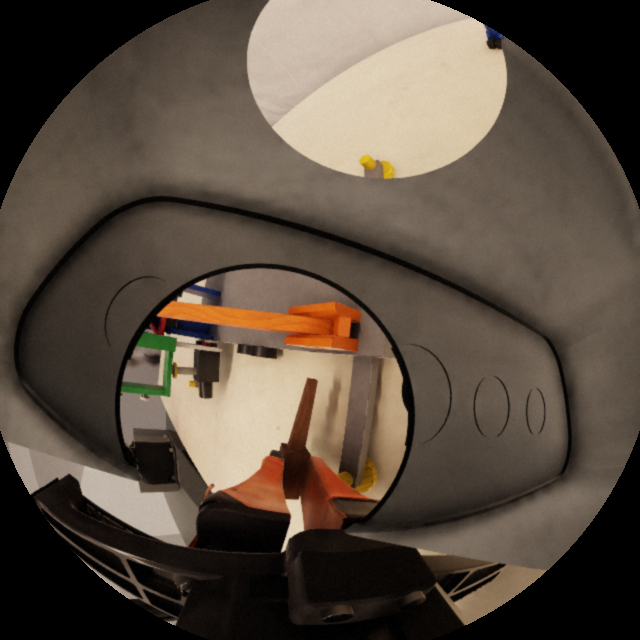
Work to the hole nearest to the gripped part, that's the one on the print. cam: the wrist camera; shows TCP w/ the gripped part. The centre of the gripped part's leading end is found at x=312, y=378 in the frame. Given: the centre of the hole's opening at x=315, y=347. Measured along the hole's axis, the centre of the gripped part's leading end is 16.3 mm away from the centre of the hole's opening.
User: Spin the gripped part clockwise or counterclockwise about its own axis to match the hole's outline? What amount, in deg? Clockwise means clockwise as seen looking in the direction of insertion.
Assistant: Can't tell exactly from this view: somewhere between 3° clockwise and 40° counterclockwise. I'd look again from closer, or from another side.
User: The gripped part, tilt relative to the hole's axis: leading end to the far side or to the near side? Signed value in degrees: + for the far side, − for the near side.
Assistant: -1
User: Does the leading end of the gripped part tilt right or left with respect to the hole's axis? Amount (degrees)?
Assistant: right, 8°
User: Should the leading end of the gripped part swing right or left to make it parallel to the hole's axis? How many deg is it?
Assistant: left, 8°
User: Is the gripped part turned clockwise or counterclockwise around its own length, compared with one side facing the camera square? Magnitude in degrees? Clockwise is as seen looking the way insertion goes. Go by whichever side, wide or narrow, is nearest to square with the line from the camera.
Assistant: Hard to tell from this view: somewhere between 56° clockwise and 14° clockwise. I'd look again from closer, or from another side.
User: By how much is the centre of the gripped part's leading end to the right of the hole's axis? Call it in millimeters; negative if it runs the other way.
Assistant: 0.0
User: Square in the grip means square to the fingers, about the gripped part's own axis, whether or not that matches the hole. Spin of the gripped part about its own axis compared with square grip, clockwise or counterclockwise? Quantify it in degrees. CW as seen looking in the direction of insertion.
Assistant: Can't tell exactly from this view: probably between 34° clockwise and 8° counterclockwise. I'd look again from closer, or from another side.
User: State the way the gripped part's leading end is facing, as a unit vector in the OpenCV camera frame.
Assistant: [0.23, -0.96, 0.13]
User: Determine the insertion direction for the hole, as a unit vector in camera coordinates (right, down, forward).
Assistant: [0.09, -0.98, 0.16]
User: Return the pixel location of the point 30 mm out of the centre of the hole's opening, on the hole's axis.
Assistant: x=310, y=405
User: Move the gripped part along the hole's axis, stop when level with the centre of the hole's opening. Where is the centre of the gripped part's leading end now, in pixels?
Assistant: x=315, y=347
